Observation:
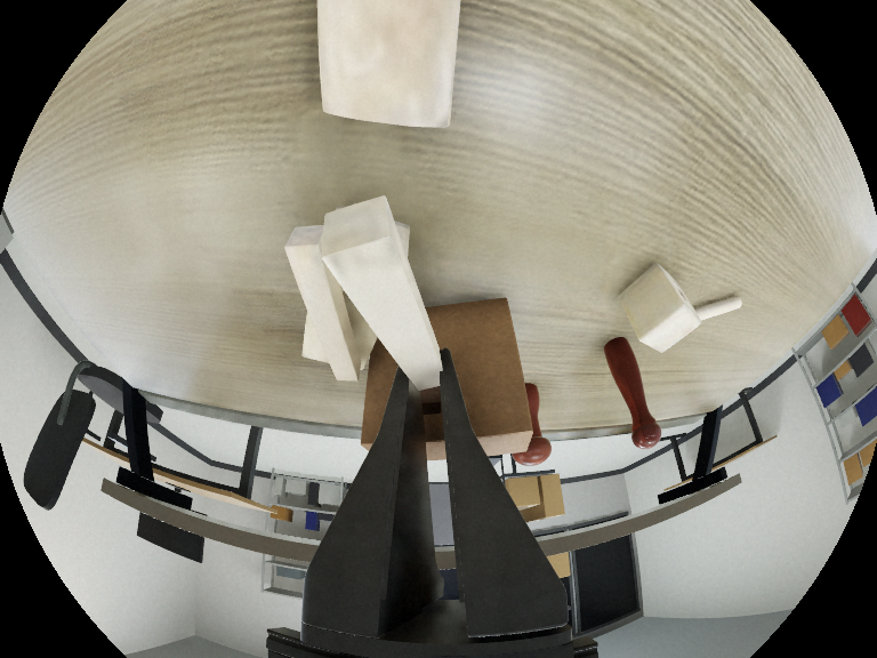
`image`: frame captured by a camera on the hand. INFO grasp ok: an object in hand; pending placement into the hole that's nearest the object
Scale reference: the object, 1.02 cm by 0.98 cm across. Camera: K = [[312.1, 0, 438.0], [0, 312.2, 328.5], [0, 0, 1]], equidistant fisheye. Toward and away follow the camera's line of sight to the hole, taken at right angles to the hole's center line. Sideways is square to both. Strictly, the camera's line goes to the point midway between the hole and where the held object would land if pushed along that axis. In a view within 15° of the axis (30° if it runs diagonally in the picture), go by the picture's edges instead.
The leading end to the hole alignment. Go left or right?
left

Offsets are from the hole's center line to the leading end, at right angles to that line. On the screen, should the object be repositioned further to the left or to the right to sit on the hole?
It should be repositioned further to the left.

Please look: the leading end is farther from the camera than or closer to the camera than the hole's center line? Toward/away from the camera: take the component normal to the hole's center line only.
closer

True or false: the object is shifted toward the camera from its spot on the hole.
True

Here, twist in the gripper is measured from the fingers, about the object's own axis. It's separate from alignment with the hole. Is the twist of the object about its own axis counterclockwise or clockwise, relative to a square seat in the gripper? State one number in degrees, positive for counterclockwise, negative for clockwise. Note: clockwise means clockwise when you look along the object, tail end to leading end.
8

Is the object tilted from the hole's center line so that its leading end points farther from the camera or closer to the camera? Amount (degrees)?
farther, 12 deg

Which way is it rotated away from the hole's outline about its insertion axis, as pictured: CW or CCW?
CCW

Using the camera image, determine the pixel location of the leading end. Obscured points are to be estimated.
(430, 373)

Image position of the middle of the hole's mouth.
(423, 399)

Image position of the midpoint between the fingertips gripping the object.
(430, 360)

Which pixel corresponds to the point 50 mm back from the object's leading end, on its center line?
(388, 292)

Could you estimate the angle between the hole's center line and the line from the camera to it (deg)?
28 deg

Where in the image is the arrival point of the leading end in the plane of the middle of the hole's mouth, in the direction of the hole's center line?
(440, 399)

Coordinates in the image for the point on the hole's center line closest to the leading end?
(411, 374)
